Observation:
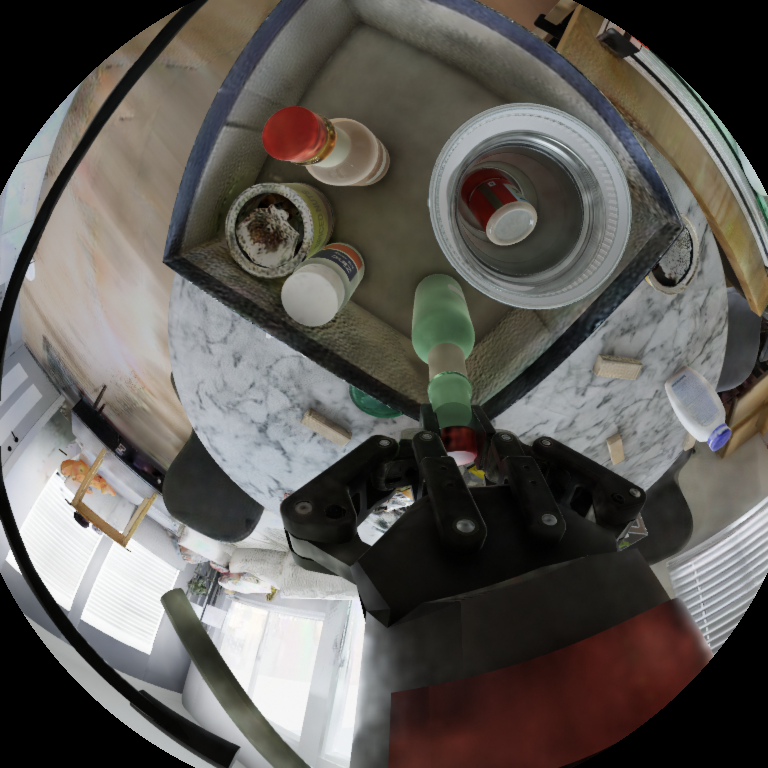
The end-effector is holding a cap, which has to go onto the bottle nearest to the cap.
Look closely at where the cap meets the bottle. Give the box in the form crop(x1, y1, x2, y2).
crop(400, 380, 500, 480)
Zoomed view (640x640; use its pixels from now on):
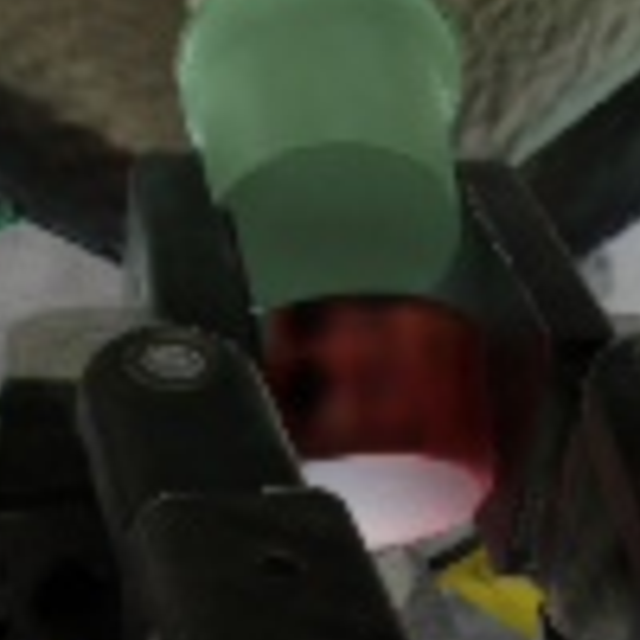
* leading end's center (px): [341, 357]
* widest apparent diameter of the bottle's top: 258 px
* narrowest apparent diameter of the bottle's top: 185 px
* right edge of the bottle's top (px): [462, 228]
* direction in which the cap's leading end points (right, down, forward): [0.03, -0.80, 0.59]
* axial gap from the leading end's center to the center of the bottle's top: 7.4 mm
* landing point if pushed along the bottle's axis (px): [336, 293]
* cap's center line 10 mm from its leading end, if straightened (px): [347, 449]
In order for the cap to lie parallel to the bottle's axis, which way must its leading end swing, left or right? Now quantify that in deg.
right, 2 deg
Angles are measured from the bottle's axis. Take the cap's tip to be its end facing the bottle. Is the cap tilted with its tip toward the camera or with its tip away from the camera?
It's tilted 16° with its tip toward the camera.
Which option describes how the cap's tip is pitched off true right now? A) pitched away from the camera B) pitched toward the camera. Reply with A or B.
B
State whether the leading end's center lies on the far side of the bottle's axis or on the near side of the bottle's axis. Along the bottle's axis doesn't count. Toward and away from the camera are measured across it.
far side
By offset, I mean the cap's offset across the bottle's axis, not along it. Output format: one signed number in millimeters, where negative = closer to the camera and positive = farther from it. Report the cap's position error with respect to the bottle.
6.4
